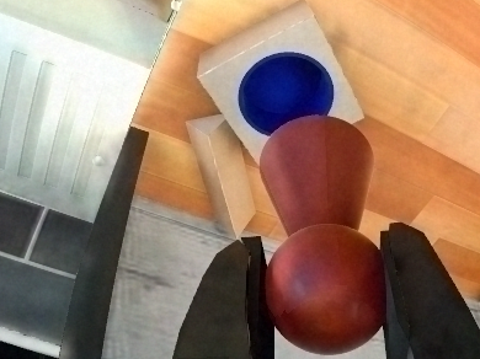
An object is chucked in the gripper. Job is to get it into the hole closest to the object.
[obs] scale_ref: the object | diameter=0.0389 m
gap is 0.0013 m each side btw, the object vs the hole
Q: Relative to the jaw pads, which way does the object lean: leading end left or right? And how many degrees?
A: 0 deg
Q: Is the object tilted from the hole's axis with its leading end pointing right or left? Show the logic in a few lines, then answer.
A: Leading end at [316, 164]
50 mm back along its center line: [325, 272]
If it were straight, that would be at [348, 274]
The difference has a component of 22.4 px left
At about 3.91 px/mm, that's 22.4 / 3.91 = 5.7 mm
Its back end leans asin(5.7 / 50) = 7° that way, so its leading end points right
Answer: right
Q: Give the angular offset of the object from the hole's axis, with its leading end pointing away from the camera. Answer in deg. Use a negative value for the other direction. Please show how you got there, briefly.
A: If it were straight, the object would be seen about 36° from end-on
It's seen about 33° from end-on
Its back end leans 36 - 33 = 3° closer to the camera, so its leading end points farther from the camera
Answer: 3
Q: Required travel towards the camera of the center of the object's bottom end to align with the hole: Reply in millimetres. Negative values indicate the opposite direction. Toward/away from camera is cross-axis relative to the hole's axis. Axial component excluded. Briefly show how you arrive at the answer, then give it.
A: Leading end at [316, 164], hole at [286, 97]
Gap along the axis ≈ 68.5 mm
Pushed straight in, it lands at [291, 82]
Its miss has a component of 12.4 px closer to the camera
Scale that way ≈ 1.9 px/mm
Offset = 12.4 / 1.9 = 6.5 mm
Answer: -6.5
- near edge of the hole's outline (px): [274, 58]
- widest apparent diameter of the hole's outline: 88 px
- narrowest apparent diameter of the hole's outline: 77 px
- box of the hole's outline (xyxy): [242, 56, 329, 134]
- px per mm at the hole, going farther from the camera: 1.9
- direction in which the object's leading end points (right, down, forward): [0.00, -0.61, 0.79]
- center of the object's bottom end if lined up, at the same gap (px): [309, 182]
